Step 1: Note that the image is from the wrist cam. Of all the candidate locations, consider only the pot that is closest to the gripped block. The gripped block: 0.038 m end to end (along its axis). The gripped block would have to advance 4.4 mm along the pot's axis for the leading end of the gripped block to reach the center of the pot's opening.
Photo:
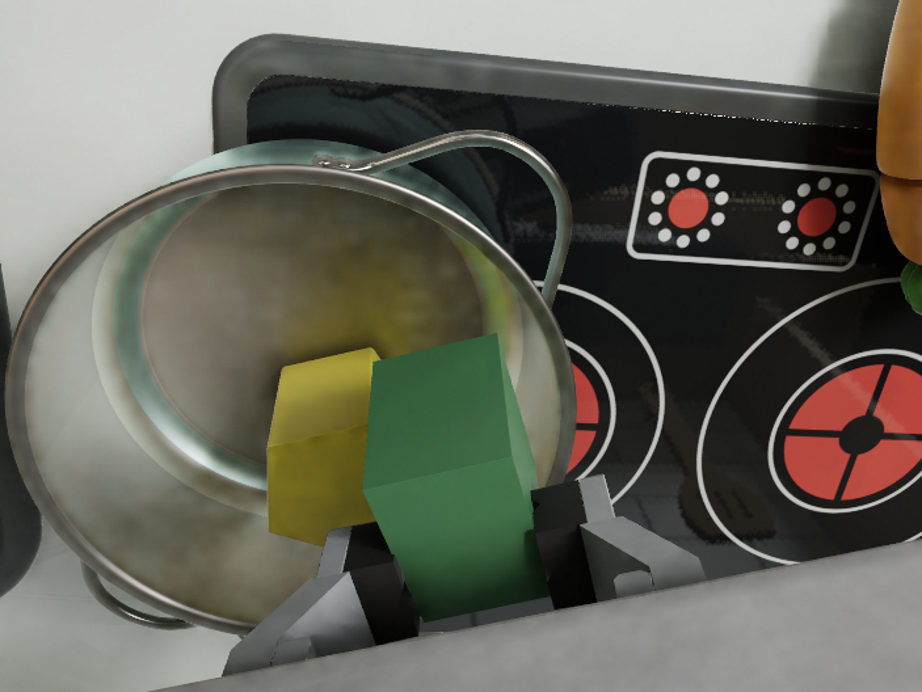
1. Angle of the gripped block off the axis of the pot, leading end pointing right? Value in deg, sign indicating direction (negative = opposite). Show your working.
Leading end at (458,415)
30 mm back along its center line: (463,516)
If it were straight, that would be at (472,499)
The difference has a component of 8.5 px left
At about 5.34 px/mm, that's 8.5 / 5.34 = 1.6 mm
Its tail end leans asin(1.6 / 30) = 3° that way, so its leading end points right
So: 3

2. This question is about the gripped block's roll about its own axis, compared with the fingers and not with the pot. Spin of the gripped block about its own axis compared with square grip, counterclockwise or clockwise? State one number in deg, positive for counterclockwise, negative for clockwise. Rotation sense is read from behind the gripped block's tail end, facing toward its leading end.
1

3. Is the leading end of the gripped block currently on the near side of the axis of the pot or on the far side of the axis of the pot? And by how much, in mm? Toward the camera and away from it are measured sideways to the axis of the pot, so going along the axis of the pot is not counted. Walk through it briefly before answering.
Leading end at (458,415), pot at (305,439)
Gap along the axis ≈ 4.4 mm
Pushed straight in, it lands at (456,405)
Its miss has a component of 29.9 px to the near side
Scale that way ≈ 3.89 px/mm
Offset = 29.9 / 3.89 = 7.7 mm
So: 7.7 mm to the near side

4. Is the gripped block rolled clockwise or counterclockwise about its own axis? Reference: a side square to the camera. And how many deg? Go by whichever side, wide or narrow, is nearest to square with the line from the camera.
13 deg counterclockwise

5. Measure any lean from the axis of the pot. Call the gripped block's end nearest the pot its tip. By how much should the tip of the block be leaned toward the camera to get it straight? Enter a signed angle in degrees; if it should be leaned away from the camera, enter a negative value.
-8°
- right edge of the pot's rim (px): (562,431)
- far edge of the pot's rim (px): (318,632)
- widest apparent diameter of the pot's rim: 543 px
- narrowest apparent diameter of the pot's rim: 450 px
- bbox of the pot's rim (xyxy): [21, 181, 561, 632]
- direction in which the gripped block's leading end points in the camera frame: [-0.07, -0.60, 0.80]
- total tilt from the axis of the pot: 8 deg
